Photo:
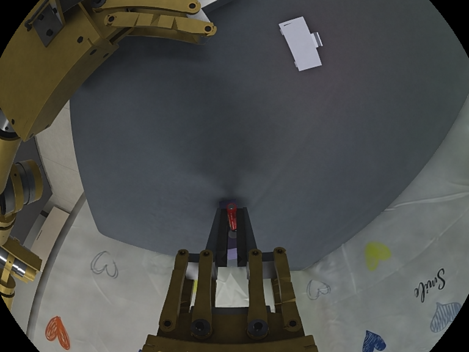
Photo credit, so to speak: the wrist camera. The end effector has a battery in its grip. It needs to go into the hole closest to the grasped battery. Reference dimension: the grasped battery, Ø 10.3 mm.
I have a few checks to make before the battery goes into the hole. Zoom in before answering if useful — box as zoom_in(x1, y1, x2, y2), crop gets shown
zoom_in(180, 190, 280, 290)
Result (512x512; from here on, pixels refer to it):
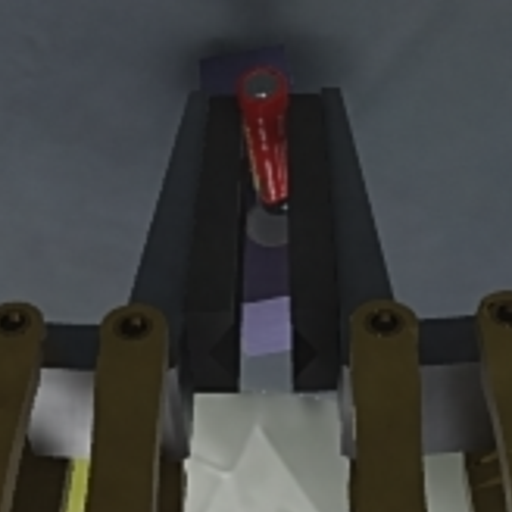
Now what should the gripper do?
Move the battery 2.4 mm to the left and 5.0 mm toward the viewer. Then push it straight in.
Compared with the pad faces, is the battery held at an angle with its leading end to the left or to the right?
right
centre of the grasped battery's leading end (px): (279, 200)
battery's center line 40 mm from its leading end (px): (263, 97)
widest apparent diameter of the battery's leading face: 42 px
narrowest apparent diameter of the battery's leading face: 34 px
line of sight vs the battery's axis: 34°
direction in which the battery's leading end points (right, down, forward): [0.09, 0.76, 0.64]
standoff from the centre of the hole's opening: 1.2 mm
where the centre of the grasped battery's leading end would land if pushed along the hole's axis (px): (279, 203)
